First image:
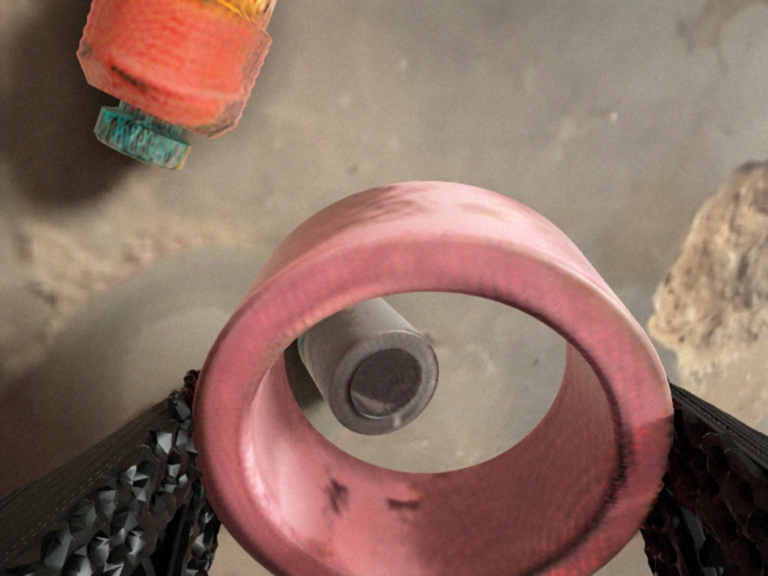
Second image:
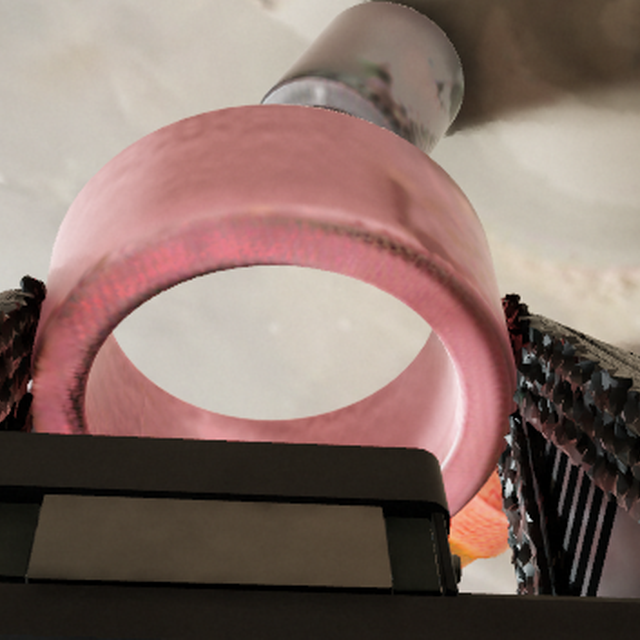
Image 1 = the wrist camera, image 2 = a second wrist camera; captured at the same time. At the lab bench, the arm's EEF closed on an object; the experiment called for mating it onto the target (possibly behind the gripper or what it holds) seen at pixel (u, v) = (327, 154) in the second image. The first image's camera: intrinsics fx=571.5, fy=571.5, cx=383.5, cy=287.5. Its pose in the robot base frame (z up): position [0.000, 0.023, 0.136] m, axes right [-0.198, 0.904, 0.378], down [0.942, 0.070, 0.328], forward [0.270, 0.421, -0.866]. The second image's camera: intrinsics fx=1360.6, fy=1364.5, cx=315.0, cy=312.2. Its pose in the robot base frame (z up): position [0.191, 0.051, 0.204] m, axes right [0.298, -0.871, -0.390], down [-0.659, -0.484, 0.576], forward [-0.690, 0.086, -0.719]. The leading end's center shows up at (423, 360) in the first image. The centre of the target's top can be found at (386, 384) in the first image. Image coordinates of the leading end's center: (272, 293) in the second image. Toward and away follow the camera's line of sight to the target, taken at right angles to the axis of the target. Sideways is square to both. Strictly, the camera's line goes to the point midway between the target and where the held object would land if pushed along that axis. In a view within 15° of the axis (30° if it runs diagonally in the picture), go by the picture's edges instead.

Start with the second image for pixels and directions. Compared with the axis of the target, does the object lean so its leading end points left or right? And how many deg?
left, 21°

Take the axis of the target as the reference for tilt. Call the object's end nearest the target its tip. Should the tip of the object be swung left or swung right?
It should be swung right.

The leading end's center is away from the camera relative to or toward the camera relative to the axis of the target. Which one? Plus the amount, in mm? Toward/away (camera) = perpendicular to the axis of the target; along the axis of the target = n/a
away, 14.2 mm
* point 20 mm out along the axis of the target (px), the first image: (425, 432)
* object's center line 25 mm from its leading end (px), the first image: (426, 444)
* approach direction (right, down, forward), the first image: [-0.38, -0.33, 0.87]
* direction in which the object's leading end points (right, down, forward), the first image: [0.04, -0.40, 0.92]
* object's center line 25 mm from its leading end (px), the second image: (273, 400)
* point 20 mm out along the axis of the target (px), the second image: (276, 220)
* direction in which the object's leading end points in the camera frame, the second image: [-0.03, -0.63, 0.78]
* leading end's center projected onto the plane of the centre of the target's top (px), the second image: (318, 230)
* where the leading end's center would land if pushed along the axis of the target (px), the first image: (386, 323)

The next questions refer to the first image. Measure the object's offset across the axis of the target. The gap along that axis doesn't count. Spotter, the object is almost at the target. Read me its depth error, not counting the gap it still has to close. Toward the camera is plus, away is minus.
+12.6 mm

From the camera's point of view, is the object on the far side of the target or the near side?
The near side
